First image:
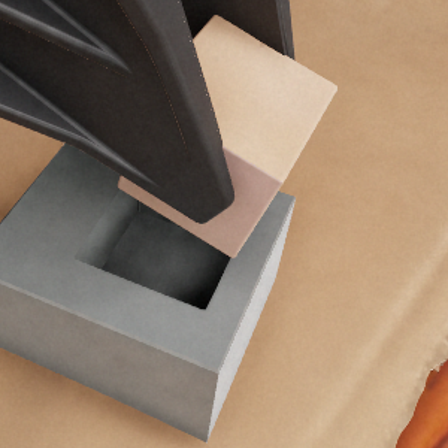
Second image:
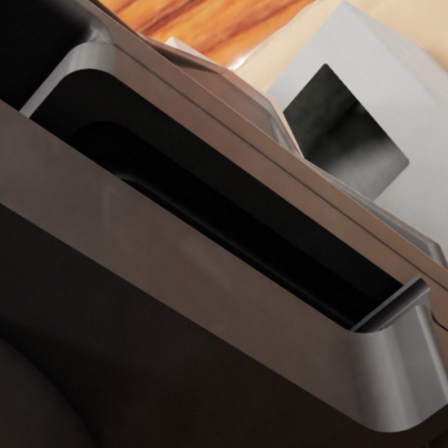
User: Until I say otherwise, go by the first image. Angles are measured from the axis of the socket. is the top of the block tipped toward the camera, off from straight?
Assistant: yes
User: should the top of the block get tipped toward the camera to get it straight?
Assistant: no
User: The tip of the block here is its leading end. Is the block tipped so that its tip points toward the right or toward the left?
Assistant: Its tip points toward the left.
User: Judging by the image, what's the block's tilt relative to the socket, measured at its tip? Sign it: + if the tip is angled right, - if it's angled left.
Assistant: -11.9°
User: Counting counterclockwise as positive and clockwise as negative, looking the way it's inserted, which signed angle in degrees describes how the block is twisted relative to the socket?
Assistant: -4.0°
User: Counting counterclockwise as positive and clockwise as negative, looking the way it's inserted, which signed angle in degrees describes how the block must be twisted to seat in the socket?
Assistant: 4.0°
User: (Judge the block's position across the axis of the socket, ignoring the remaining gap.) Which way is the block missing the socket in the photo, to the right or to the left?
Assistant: It's missing it to the right.
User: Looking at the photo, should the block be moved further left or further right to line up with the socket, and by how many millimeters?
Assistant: Further left, 7.3 mm
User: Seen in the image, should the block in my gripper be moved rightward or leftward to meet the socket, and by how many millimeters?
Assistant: Leftward, 7.3 mm
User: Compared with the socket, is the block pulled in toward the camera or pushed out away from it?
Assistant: Pushed out
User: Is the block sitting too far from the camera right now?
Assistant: Yes
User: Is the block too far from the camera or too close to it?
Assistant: Too far from the camera, by 10.5 mm.
